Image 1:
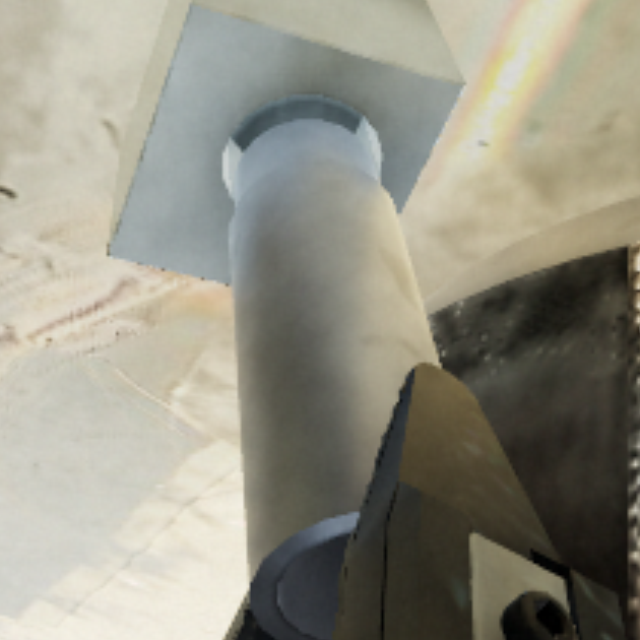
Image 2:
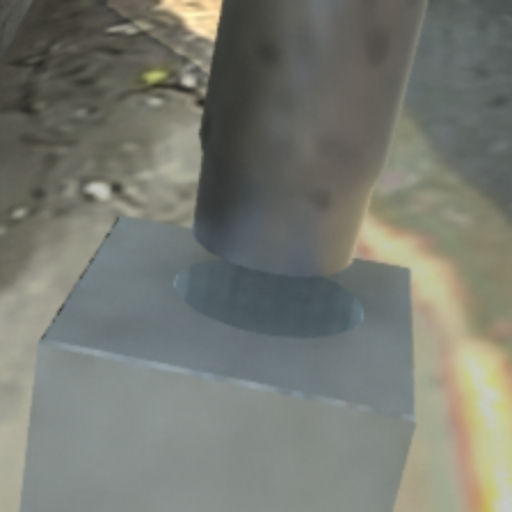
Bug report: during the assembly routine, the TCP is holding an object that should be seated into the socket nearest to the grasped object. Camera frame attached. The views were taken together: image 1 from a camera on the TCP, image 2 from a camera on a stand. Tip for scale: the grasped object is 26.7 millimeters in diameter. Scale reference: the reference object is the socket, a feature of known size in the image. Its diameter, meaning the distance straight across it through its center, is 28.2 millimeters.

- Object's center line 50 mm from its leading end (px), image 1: (341, 395)
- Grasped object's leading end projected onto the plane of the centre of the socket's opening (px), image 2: (262, 290)
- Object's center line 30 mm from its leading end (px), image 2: (314, 42)
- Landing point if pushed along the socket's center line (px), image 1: (301, 155)

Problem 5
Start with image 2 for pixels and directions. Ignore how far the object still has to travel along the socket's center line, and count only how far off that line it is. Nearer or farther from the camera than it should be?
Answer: farther

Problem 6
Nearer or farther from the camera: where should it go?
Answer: nearer

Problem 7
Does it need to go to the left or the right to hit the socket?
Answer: right

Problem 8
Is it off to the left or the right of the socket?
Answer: left
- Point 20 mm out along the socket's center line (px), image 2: (293, 168)
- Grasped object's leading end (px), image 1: (305, 179)
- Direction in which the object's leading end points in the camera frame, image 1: [-0.07, -0.56, 0.82]
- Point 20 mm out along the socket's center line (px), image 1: (313, 231)
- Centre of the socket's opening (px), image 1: (302, 165)
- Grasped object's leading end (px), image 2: (272, 242)
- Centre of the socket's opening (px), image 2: (268, 295)
